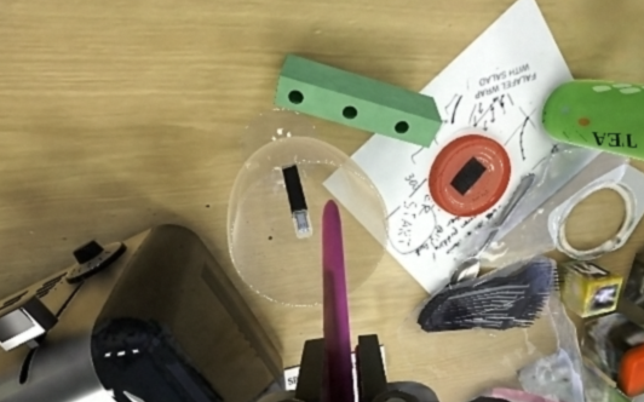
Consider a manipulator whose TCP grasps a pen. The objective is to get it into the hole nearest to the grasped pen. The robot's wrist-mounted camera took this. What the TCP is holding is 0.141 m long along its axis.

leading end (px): (330, 200)
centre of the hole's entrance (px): (349, 112)
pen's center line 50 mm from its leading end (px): (334, 270)
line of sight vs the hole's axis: 26°
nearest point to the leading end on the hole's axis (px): (346, 204)
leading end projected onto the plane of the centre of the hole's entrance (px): (339, 109)
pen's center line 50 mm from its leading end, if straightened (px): (324, 271)
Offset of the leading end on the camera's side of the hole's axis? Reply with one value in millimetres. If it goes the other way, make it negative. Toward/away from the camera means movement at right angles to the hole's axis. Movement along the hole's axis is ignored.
2.1
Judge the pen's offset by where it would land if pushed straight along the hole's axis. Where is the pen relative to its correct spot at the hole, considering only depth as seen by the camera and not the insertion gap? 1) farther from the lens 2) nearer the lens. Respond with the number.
2
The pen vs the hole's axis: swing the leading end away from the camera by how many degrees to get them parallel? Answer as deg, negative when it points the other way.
-1
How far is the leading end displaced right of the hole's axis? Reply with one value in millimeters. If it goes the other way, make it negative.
-8.7
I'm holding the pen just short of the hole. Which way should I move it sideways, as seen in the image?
Right.
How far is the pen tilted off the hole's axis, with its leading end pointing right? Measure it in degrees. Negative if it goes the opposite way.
-5
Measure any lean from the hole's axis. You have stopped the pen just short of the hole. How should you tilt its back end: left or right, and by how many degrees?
Left, 5°
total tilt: 5°
